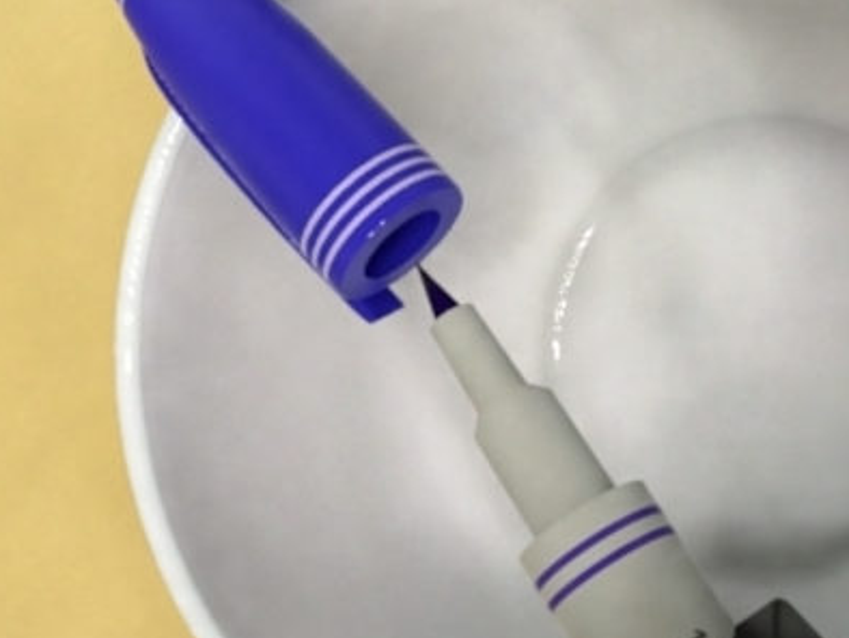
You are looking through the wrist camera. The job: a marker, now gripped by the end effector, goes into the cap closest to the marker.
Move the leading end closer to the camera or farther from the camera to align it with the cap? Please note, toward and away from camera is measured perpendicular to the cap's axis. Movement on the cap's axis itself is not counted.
Farther
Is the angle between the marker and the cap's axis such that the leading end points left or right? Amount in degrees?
9° right
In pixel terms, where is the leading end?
[414, 260]
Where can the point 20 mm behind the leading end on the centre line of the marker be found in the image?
[508, 407]
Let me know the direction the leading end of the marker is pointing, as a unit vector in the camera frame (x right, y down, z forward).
[-0.54, -0.81, 0.22]
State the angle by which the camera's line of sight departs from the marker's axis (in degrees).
71
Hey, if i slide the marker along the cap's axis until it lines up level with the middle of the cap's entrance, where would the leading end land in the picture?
[398, 242]
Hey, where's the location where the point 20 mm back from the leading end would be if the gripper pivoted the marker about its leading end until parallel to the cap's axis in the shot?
[531, 390]
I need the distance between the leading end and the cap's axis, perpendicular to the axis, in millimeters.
2
